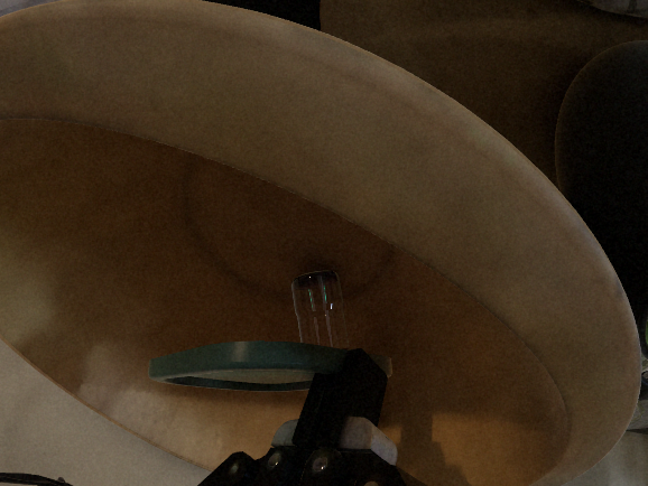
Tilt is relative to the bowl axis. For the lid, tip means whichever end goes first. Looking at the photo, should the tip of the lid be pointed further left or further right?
It should be pointed further right.

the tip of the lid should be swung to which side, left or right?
right

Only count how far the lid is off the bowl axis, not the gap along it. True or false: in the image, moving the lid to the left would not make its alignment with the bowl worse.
True

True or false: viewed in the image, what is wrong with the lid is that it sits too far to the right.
True

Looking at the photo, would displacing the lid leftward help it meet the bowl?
Yes

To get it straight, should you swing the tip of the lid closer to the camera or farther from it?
farther

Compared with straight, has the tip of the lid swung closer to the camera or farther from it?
closer

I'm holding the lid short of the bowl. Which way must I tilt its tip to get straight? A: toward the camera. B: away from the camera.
B

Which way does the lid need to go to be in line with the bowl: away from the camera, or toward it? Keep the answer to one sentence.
It needs to go away from the camera.

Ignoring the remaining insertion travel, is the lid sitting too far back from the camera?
No.

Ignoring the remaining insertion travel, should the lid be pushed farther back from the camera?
Yes.
